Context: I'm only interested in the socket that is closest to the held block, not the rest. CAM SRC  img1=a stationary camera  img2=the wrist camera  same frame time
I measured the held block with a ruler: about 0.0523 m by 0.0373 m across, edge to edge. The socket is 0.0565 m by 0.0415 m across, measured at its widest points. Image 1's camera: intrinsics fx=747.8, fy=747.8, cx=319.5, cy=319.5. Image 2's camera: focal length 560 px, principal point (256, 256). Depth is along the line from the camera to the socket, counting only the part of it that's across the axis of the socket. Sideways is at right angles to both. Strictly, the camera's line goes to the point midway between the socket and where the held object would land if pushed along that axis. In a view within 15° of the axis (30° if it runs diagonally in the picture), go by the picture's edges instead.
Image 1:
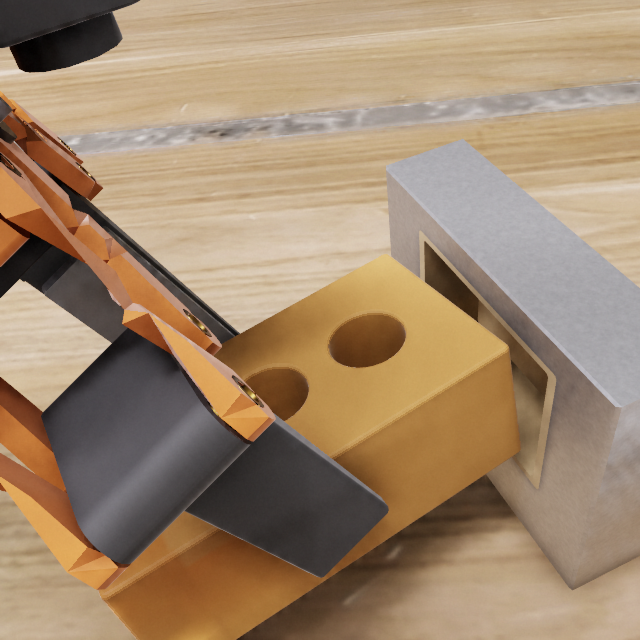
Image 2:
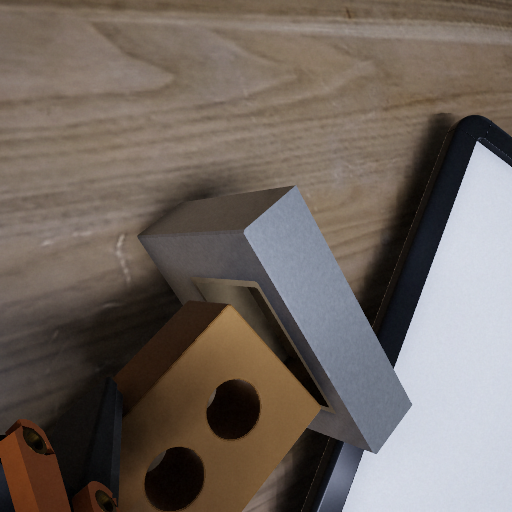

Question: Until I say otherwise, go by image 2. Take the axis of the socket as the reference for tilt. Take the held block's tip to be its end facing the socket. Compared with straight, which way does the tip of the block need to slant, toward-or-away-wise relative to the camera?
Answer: Away from the camera

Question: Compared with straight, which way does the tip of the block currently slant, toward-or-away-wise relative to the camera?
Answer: Toward the camera

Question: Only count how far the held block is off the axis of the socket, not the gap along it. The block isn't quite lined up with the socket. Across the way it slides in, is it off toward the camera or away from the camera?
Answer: toward

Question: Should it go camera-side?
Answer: No.

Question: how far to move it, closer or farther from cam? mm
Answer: farther, 5.3 mm

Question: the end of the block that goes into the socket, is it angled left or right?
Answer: left
